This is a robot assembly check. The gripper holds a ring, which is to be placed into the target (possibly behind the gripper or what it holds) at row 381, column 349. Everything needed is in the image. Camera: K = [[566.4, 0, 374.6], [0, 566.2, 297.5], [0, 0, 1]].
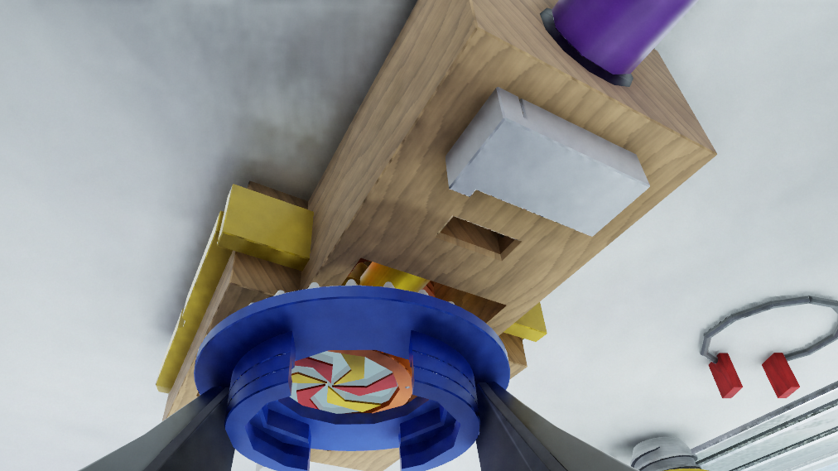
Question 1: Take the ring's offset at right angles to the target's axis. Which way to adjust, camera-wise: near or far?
Far.
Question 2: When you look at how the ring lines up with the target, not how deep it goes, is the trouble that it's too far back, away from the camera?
No
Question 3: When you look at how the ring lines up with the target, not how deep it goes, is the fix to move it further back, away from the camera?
Yes
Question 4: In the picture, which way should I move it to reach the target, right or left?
left
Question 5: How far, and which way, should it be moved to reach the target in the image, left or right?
1.2 mm left
